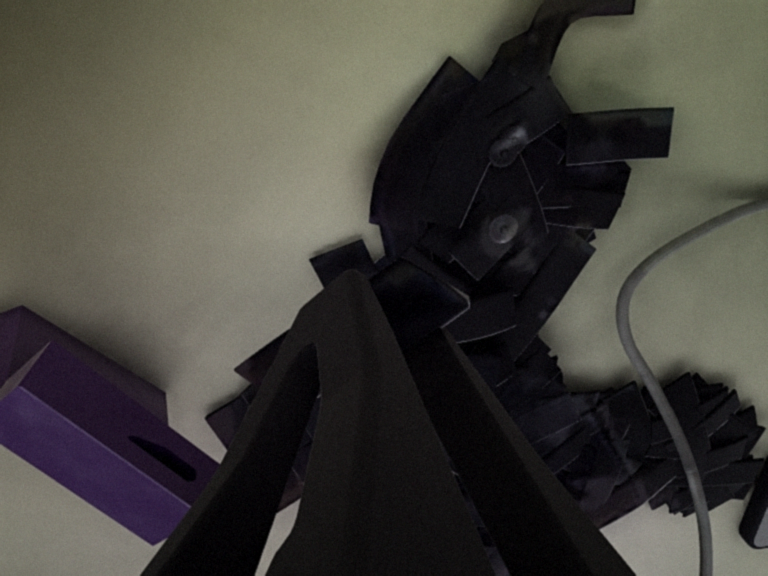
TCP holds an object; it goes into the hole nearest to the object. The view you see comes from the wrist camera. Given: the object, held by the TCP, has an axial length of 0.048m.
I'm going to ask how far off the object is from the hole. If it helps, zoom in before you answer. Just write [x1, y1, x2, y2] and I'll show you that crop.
[20, 136, 460, 576]
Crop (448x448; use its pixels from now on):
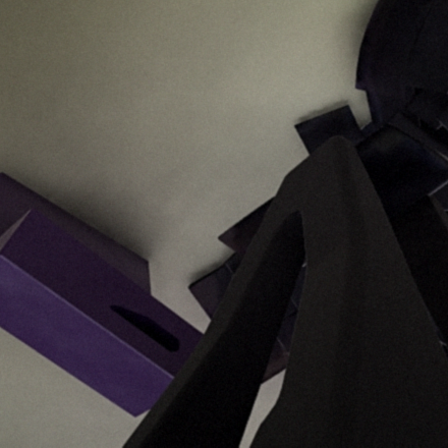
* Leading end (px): [248, 259]
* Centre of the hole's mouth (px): [146, 324]
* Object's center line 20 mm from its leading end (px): [317, 219]
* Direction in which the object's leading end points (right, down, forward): [-0.70, 0.44, 0.56]
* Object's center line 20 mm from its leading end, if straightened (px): [318, 214]
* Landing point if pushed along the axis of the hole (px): [155, 319]
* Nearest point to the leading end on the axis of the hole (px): [239, 264]

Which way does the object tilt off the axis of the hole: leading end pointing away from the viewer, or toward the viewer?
Away

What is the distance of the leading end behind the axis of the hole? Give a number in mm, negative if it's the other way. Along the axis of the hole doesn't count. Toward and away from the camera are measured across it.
2.9

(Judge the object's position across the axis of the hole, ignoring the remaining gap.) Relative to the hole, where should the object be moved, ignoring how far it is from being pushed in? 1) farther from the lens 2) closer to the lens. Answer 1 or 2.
2

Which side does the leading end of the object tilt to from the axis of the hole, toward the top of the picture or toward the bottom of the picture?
Up

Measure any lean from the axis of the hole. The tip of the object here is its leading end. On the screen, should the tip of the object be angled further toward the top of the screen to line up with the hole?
No
